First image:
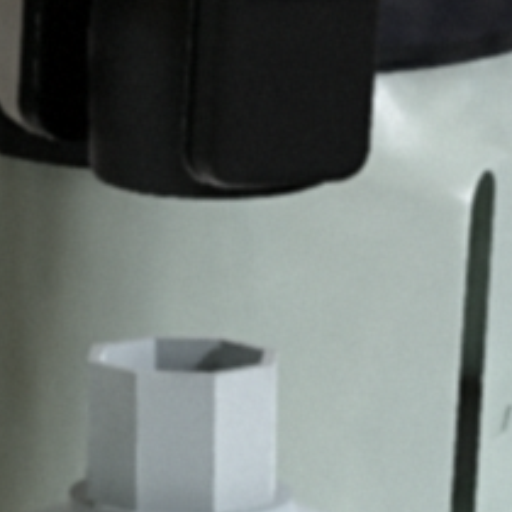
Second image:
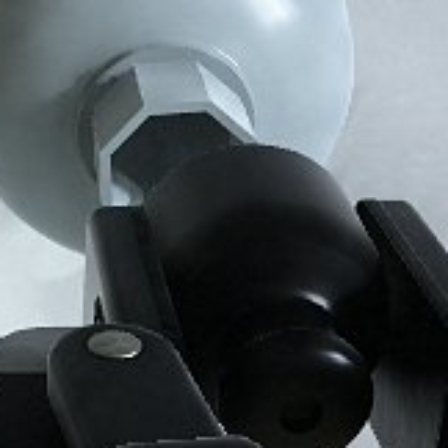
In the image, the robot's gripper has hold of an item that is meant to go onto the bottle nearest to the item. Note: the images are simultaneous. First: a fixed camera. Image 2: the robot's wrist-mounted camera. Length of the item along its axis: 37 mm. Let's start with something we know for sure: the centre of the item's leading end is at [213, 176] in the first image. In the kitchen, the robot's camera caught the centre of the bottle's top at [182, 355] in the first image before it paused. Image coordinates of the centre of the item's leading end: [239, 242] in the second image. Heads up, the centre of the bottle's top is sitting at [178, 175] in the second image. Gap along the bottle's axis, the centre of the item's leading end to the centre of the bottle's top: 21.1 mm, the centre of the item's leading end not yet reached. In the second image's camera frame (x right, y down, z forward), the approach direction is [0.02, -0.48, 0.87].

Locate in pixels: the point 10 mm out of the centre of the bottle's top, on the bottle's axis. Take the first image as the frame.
[183, 268]
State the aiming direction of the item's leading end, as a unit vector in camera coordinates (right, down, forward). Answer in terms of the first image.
[-0.01, 0.95, 0.30]
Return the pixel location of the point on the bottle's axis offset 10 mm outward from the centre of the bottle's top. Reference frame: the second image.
[187, 207]
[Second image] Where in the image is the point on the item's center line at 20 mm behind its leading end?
[269, 328]
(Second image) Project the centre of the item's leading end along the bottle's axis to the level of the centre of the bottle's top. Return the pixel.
[215, 172]
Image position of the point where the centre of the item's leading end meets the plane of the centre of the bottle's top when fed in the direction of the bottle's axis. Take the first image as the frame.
[211, 362]
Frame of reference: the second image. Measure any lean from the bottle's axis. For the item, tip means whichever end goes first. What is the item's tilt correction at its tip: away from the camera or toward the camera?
The tip needs 2° away from the camera.
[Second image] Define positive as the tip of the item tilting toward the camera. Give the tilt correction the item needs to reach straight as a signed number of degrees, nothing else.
-2
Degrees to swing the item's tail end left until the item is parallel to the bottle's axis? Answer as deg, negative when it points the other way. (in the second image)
0
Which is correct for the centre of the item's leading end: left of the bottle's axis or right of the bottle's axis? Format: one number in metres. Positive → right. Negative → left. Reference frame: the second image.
+0.0047
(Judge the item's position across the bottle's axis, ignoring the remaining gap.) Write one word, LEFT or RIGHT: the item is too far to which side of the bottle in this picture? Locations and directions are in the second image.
RIGHT
